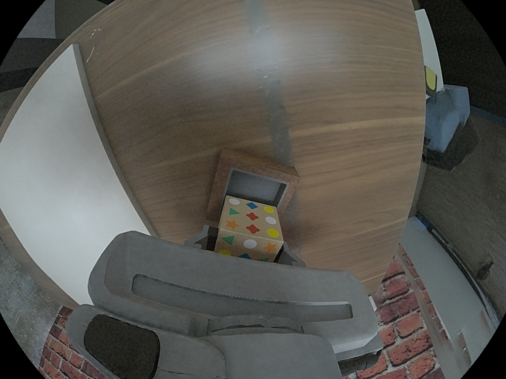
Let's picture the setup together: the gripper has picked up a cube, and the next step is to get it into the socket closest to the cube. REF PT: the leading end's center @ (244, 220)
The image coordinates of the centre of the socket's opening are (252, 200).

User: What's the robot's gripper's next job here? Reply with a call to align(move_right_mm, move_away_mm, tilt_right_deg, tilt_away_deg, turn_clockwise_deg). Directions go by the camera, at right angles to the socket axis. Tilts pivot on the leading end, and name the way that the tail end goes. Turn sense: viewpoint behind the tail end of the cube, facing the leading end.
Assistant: align(8.3, -25.2, 1, 1, 1)

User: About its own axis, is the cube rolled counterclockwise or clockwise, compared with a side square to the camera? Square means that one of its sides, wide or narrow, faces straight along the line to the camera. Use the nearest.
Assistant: Clockwise
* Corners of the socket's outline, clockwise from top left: (232, 169), (287, 184), (268, 226), (219, 215)
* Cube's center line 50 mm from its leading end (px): (244, 254)
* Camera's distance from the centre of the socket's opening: 20.1 cm
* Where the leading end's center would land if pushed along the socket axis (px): (244, 219)
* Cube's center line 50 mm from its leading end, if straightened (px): (245, 255)
